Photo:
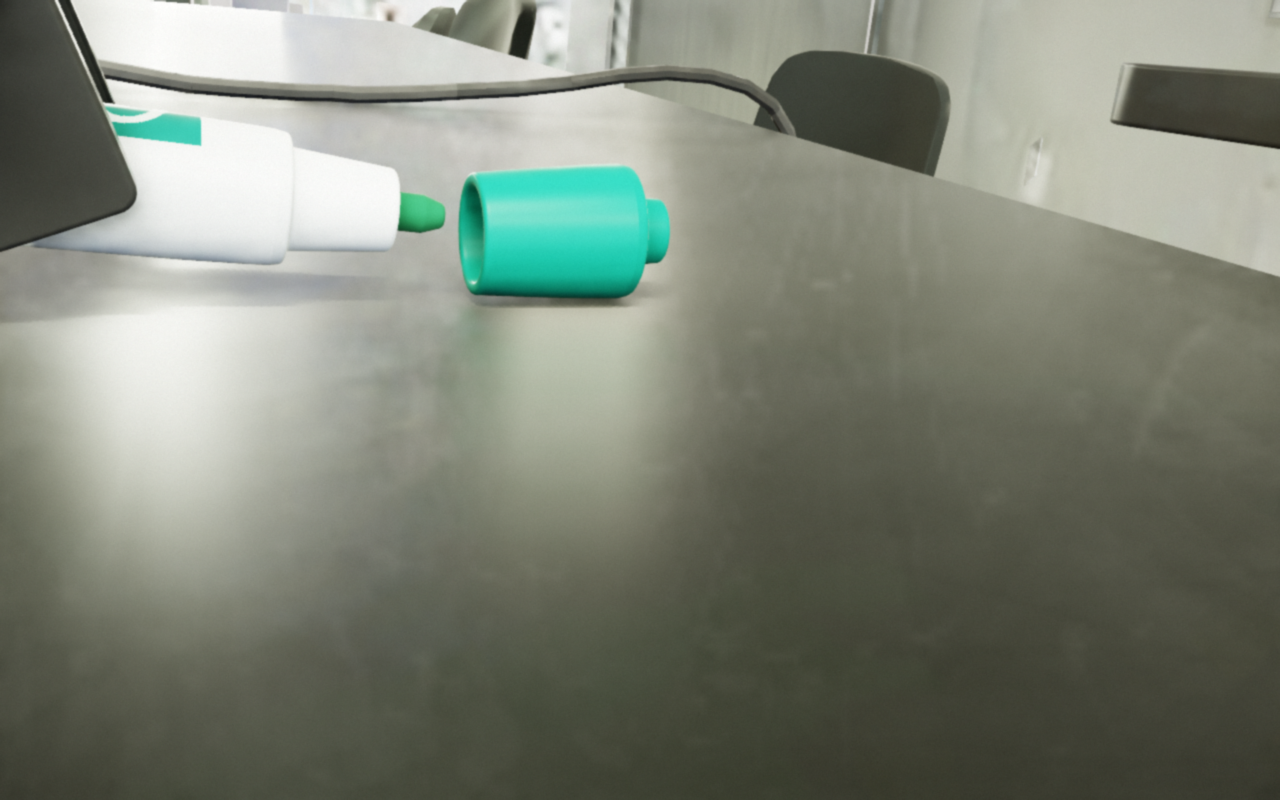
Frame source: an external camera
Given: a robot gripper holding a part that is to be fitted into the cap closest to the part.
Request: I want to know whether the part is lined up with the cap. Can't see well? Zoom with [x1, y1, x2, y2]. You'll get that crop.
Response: [160, 50, 570, 460]
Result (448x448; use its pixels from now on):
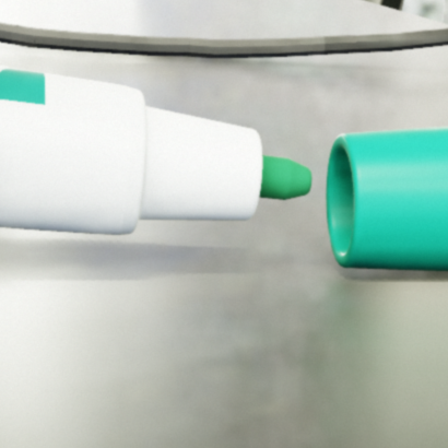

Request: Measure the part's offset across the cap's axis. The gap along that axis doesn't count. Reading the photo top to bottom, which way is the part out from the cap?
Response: Toward the top
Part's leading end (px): (309, 181)
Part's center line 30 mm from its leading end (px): (53, 153)
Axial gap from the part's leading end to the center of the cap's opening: 4.1 mm
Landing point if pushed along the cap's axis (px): (341, 182)
